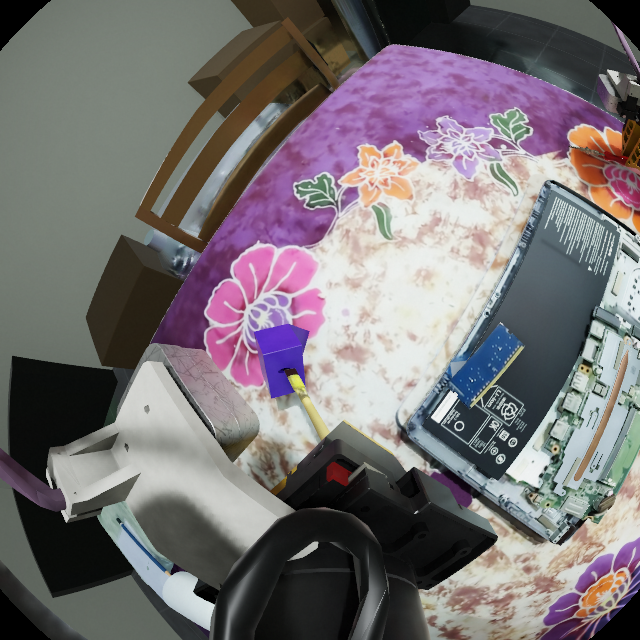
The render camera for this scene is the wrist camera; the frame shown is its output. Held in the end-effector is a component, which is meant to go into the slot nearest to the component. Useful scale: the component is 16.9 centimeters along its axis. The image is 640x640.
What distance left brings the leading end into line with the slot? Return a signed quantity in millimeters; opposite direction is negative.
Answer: +4.4
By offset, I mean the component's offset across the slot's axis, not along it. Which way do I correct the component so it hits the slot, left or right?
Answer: left
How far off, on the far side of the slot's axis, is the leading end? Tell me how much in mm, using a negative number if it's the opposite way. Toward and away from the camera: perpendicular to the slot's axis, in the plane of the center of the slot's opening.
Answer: -1.7
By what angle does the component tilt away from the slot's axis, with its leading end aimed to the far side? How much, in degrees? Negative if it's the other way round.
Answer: +1
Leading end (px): (289, 369)
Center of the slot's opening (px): (284, 370)
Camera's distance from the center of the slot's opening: 25.1 cm
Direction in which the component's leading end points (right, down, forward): [-0.37, -0.42, 0.82]
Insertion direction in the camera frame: [-0.38, -0.44, 0.81]
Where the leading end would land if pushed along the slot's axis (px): (288, 366)
